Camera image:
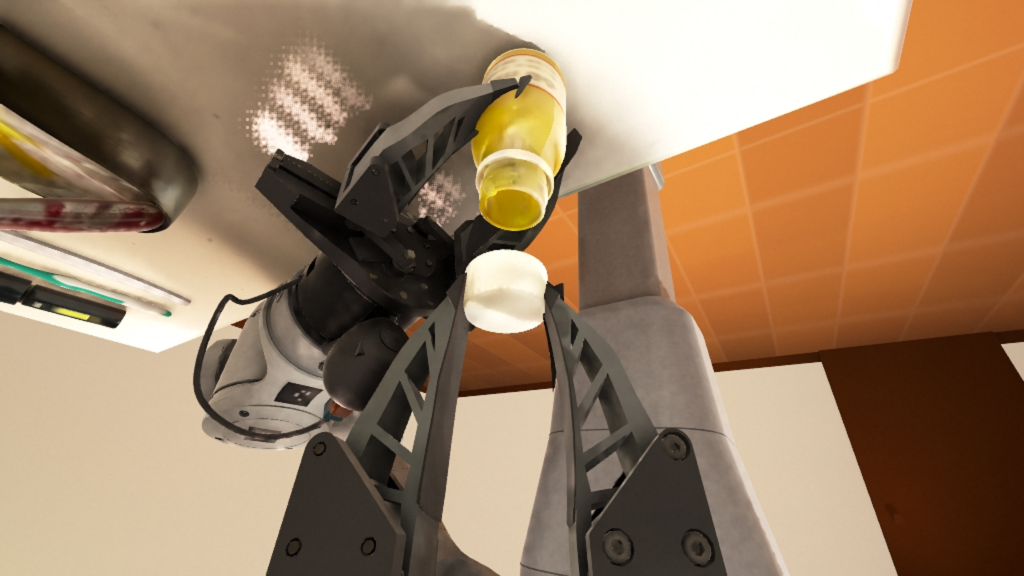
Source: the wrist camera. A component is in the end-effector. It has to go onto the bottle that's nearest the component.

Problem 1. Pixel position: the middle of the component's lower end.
(506, 276)
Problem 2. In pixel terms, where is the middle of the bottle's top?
(510, 210)
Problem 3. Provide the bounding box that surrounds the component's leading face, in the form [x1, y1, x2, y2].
[465, 249, 547, 299]
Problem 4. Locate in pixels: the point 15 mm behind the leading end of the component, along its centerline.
(505, 309)
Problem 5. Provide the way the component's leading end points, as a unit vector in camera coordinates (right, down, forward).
[0.00, -0.80, 0.59]
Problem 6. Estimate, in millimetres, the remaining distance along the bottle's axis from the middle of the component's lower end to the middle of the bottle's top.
23.7 mm
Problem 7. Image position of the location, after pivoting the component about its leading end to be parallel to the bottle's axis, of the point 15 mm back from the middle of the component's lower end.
(502, 311)
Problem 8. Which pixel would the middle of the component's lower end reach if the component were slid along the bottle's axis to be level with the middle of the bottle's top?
(511, 228)
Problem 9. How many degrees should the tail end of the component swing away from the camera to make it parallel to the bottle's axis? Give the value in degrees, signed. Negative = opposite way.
7
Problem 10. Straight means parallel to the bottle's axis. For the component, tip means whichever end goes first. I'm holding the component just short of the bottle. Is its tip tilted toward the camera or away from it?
Away from the camera.
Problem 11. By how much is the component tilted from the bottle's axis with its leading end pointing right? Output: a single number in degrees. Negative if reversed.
-4
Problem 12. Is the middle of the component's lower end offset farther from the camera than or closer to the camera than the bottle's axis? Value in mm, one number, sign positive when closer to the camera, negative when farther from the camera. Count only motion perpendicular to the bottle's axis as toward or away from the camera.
-11.1
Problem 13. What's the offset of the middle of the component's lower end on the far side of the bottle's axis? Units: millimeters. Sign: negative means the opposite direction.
11.1
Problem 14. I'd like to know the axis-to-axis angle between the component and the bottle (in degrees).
8°
